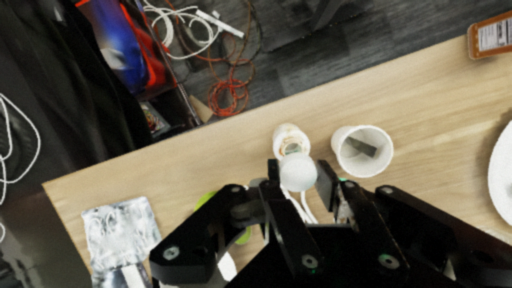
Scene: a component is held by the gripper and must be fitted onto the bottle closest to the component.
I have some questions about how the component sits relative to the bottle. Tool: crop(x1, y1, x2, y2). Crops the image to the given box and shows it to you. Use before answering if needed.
crop(250, 110, 350, 210)
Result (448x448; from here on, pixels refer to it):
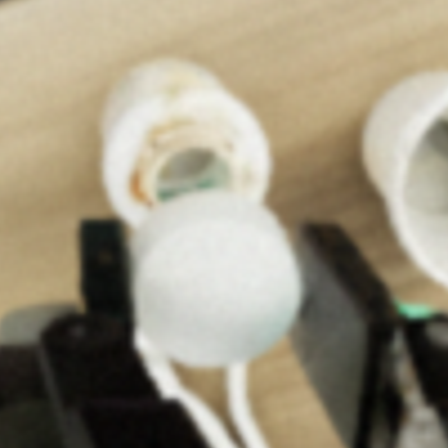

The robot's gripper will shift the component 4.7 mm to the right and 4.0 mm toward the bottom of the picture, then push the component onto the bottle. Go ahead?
Not yet. Tilt the component's back end 3° to the left and 11° toward the top of the picture, pivoting on its leading end. Then make that move, and guide it straight on.
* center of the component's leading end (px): [206, 263]
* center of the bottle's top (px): [194, 187]
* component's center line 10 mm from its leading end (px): [215, 293]
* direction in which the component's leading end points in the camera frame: [0.02, -0.38, 0.93]
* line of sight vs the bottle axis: 14°
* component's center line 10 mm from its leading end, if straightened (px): [212, 282]
